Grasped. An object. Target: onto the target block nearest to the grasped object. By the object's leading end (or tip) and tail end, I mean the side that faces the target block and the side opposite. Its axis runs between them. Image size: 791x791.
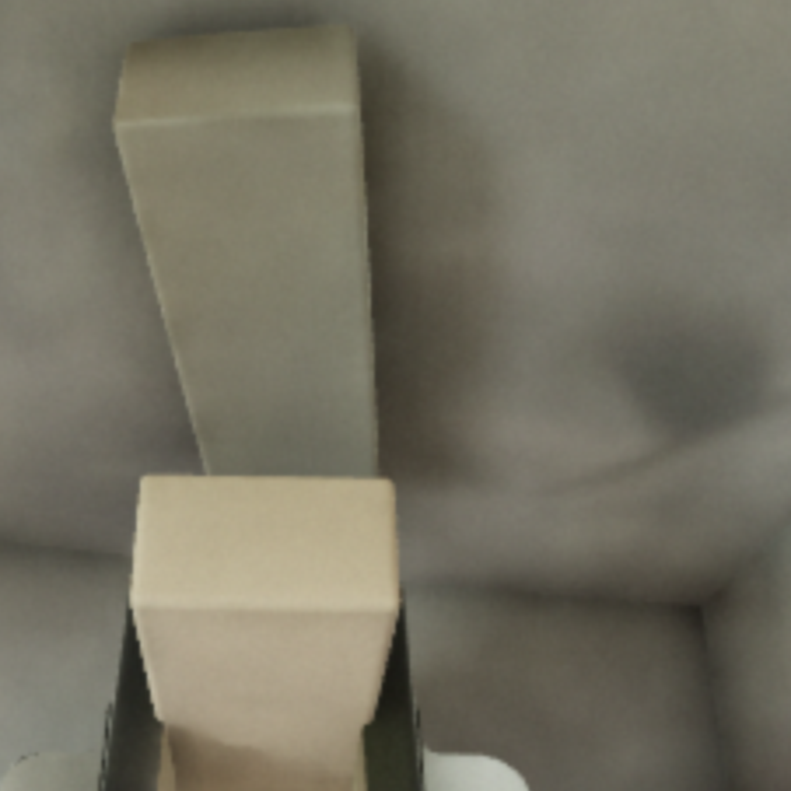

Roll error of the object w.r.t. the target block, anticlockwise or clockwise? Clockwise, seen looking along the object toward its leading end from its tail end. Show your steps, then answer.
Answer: Across its leading end, its midline runs from [166, 635] to [364, 638]
Matched to the target block, that would run from [168, 640] to [365, 634]
So it's rolled about 6° clockwise
So: Clockwise
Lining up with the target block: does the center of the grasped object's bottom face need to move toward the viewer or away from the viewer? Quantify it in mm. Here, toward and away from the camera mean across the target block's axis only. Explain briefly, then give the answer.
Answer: Leading end at [265, 637], target block at [271, 348]
Gap along the axis ≈ 28.2 mm
Pushed straight on, it lands at [269, 449]
Its miss has a component of 100.3 px away from the viewer
Scale that way ≈ 4.54 px/mm
Offset = 100.3 / 4.54 = 22.1 mm
So: Toward, 22.1 mm
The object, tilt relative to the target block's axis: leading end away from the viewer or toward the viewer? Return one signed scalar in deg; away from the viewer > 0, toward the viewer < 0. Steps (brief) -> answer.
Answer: If it were straight, the object would be seen about 66° from end-on
It's seen about 65° from end-on
Its tail end leans 66 - 65 = 1° toward the viewer, so its leading end points away from the viewer
So: 1
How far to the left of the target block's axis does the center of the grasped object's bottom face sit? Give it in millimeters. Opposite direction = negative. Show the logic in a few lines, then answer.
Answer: Leading end at [265, 637], target block at [271, 348]
Gap along the axis ≈ 28.2 mm
Pushed straight on, it lands at [269, 449]
Its miss has a component of 0.2 px to the left
Scale that way ≈ 7.72 px/mm
Offset = 0.2 / 7.72 = 0.0 mm
So: 0.0
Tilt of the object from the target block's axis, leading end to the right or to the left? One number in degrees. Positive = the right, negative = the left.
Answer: 0
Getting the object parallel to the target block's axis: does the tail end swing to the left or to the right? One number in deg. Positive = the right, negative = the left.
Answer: 0
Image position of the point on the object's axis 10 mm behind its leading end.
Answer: [264, 711]
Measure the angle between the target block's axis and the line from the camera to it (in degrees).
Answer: 51°
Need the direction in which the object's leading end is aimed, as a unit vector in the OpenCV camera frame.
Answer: [0.01, -0.81, 0.58]
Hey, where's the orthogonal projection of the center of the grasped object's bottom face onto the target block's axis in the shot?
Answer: [267, 553]
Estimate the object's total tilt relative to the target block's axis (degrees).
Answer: 1°
